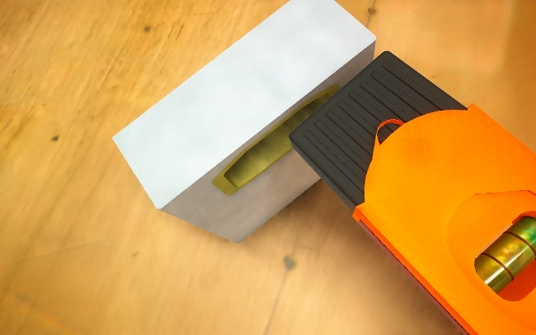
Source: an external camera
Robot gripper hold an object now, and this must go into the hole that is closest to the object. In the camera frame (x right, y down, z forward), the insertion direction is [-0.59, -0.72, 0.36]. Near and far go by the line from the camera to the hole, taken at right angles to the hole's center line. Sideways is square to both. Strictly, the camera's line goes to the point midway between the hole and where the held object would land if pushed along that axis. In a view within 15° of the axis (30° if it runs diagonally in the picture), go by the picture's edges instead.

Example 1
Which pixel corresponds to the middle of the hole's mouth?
(279, 142)
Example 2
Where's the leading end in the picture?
(336, 96)
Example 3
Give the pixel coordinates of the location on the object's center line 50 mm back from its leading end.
(470, 222)
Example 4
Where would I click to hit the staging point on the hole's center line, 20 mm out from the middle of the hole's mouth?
(317, 185)
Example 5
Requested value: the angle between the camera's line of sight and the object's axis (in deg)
72°
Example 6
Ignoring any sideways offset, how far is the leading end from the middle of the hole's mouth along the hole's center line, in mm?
6.0 mm
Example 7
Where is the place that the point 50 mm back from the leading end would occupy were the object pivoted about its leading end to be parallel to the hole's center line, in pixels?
(466, 226)
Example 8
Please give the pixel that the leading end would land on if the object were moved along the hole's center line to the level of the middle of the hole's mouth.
(323, 84)
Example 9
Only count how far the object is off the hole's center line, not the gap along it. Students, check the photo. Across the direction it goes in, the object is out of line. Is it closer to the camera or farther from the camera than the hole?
Closer
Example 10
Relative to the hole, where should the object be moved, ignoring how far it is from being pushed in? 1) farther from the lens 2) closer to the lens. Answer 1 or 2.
1
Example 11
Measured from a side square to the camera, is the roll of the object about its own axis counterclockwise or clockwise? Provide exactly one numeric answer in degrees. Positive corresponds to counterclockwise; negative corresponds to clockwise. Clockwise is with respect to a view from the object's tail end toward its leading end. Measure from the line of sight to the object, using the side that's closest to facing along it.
-19
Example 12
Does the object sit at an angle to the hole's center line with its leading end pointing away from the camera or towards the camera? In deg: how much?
Towards, 4°
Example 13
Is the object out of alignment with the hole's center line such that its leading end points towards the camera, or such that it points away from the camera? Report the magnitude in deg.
Towards, 4°
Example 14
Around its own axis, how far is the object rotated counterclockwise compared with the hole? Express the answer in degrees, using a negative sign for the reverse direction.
0
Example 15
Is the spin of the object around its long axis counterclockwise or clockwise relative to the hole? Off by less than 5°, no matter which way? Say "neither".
neither
